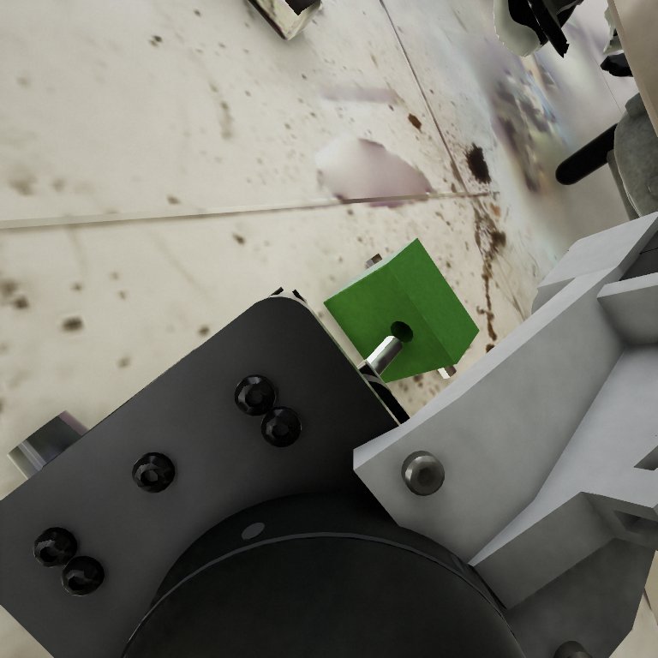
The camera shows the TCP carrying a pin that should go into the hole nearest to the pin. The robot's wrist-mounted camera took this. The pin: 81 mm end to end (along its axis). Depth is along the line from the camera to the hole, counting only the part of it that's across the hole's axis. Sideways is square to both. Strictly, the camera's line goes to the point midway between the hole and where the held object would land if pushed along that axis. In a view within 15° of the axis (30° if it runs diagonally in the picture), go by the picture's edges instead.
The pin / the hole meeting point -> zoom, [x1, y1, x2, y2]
[330, 300, 430, 400]
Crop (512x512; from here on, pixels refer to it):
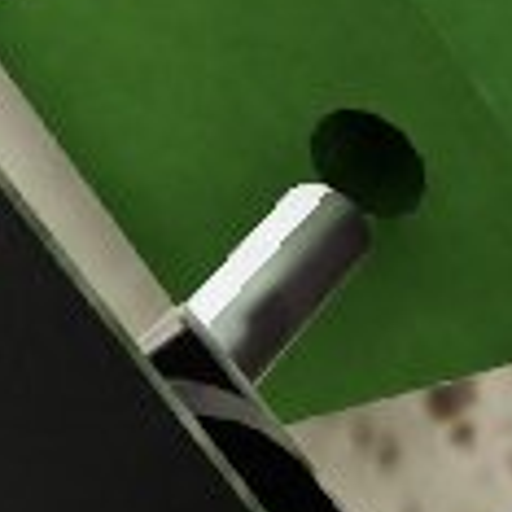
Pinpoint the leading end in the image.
[328, 223]
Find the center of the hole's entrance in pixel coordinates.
[367, 164]
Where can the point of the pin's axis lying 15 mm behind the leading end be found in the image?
[241, 321]
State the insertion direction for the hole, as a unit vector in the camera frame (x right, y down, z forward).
[0.59, -0.53, 0.62]
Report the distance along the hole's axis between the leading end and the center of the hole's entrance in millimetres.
1.5 mm
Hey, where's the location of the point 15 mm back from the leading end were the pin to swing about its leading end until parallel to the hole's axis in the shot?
[246, 316]
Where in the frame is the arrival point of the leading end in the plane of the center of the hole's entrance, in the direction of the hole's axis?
[336, 215]
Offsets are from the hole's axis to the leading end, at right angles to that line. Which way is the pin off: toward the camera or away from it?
Away from the camera, 7.7 mm.
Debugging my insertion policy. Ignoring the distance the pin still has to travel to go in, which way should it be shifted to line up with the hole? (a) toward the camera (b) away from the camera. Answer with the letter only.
a
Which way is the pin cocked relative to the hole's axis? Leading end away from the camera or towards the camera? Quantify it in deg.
Towards, 4°
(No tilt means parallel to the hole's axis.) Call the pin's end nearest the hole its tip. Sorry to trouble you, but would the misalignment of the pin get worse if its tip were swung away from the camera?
No
